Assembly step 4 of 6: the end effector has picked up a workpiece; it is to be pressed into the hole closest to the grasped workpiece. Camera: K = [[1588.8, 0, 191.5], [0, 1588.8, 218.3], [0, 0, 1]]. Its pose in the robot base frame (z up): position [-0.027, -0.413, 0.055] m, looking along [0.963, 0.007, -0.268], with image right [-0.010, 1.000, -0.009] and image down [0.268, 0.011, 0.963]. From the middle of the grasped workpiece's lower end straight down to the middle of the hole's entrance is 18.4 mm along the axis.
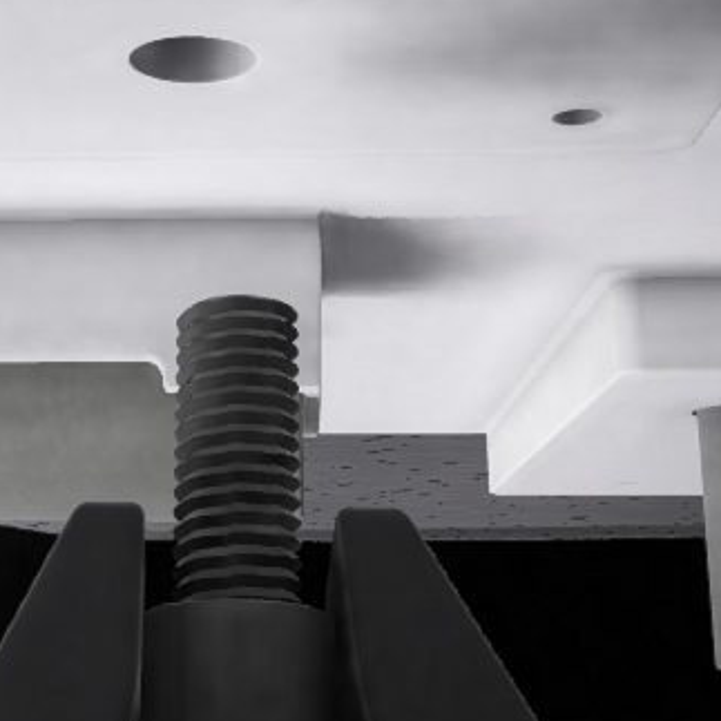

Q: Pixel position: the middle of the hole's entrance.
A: (193, 62)
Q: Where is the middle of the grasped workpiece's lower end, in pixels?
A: (237, 316)
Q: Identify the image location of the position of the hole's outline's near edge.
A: (192, 38)
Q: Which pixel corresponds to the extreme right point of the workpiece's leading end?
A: (298, 316)
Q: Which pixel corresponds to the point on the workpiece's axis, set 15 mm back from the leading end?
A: (237, 536)
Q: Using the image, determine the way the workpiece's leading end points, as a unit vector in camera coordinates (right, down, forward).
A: [0.01, -0.91, 0.42]
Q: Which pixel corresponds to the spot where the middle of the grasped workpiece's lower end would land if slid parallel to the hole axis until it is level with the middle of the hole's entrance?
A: (237, 60)
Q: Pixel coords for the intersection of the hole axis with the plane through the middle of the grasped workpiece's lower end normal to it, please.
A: (190, 316)
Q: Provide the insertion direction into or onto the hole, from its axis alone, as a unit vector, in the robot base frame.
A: [0.00, 0.00, -1.00]
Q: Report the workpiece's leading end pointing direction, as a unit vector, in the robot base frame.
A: [0.17, 0.01, -0.99]
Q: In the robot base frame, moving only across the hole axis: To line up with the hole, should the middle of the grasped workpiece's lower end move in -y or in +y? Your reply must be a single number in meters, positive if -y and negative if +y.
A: 0.0031
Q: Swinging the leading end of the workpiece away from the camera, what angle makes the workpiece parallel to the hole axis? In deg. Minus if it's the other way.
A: -9.5
